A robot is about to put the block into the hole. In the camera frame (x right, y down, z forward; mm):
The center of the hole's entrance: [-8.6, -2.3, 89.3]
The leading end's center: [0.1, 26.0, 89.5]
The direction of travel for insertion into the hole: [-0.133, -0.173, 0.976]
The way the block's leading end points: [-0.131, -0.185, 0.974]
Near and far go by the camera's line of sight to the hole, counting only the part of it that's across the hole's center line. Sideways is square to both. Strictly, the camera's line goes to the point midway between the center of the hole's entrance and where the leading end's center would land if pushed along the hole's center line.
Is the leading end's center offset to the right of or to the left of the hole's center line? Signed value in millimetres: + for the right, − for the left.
0.6

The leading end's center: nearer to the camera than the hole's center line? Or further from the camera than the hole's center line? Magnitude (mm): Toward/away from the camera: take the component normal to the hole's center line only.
further, 29.0 mm

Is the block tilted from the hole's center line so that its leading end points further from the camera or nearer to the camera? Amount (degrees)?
nearer, 1°

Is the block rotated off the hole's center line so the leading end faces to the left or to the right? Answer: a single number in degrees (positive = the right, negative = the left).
0
